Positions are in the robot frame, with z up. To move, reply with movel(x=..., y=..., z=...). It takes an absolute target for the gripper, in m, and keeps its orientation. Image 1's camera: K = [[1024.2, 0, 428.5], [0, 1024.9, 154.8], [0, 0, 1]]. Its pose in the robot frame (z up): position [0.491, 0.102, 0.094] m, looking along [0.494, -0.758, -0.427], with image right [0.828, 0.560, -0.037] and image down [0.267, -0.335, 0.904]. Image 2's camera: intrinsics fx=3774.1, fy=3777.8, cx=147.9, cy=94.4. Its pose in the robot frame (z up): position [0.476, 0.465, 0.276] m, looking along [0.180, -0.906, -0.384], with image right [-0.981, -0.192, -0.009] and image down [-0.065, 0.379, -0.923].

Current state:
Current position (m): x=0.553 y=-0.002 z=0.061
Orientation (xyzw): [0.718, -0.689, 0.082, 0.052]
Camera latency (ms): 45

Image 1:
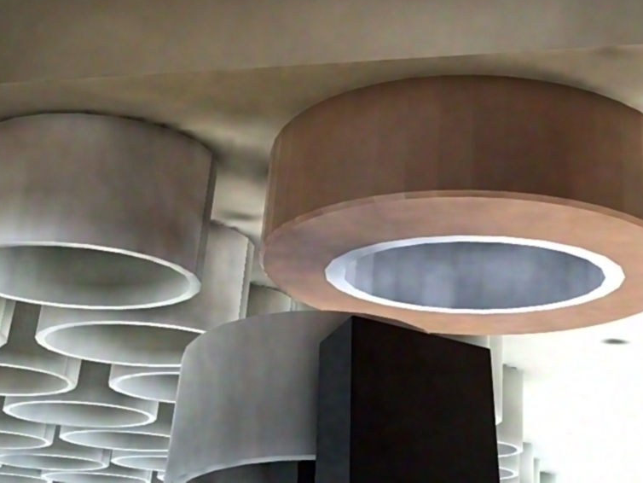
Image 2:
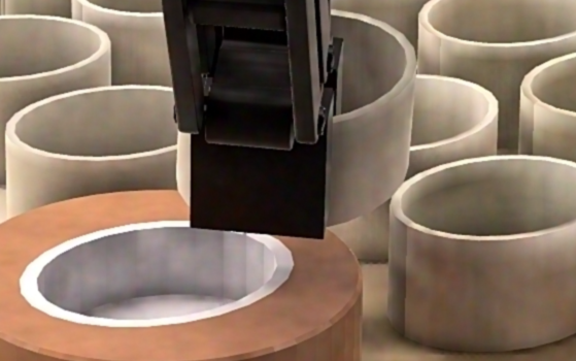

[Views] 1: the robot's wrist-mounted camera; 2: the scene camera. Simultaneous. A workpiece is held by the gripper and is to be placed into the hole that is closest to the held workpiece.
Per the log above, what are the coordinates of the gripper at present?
x=0.553 y=-0.002 z=0.061
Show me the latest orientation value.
[0.718, -0.689, 0.082, 0.052]
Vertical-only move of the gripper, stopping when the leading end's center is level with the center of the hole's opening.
movel(x=0.553, y=-0.002, z=0.049)
